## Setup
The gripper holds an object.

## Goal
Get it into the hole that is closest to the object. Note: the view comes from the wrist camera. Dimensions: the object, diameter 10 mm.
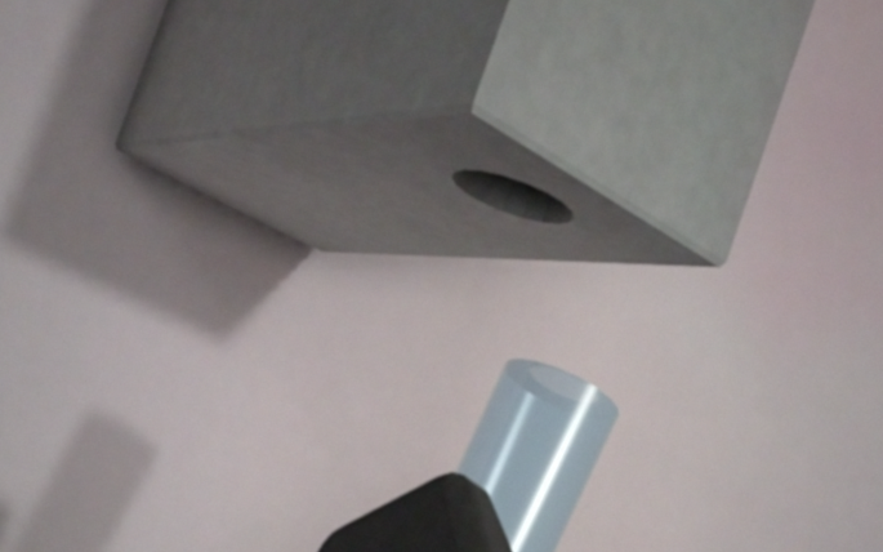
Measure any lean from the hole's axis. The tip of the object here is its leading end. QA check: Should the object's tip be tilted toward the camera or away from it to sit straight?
The tip should be tilted 8° toward the camera.

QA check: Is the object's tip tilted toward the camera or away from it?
The tip is tilted 8° away from the camera.

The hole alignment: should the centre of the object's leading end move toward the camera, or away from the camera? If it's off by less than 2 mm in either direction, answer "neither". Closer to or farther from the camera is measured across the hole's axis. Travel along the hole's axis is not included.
away

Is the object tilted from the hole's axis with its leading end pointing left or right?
right

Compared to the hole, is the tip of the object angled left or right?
Right.

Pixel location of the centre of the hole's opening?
(512, 197)

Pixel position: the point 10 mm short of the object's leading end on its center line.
(512, 496)

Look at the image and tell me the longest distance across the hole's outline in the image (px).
128 px

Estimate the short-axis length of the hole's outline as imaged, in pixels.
35 px

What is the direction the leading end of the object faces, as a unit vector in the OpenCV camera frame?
[0.42, -0.89, 0.20]

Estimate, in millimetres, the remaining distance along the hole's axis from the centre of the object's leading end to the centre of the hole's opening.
13.6 mm

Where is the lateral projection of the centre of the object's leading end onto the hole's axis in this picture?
(458, 353)

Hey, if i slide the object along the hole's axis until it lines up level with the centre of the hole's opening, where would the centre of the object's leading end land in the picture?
(618, 225)

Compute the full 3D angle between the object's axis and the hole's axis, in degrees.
10°
